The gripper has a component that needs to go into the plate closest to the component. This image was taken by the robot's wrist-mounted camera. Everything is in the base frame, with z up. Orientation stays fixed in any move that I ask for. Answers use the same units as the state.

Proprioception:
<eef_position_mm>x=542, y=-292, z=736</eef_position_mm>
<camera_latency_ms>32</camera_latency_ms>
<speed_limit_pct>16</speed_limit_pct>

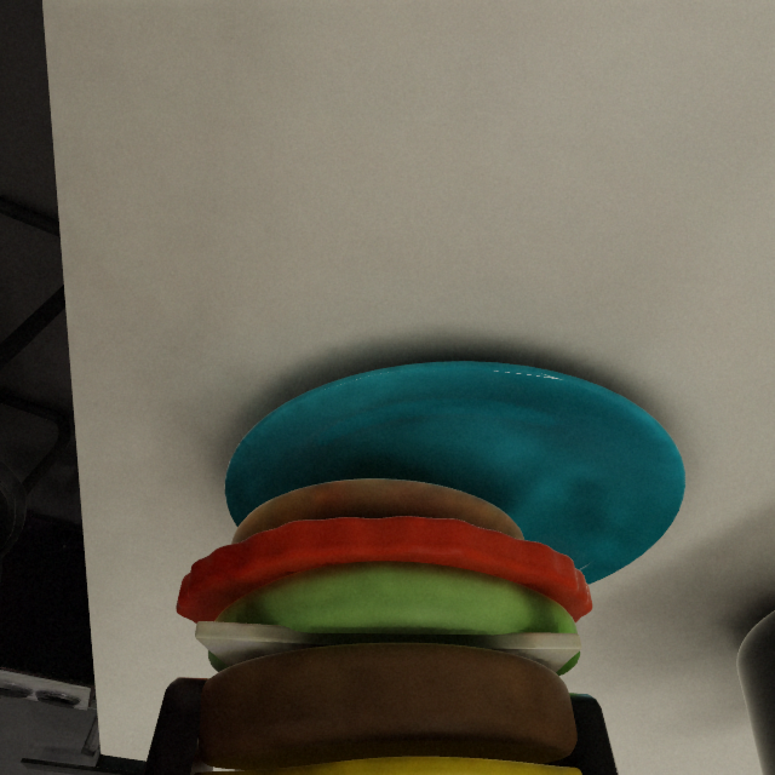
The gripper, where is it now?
x=542, y=-292, z=736

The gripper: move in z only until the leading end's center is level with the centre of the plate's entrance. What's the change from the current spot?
x=0, y=0, z=-8

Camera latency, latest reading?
32 ms
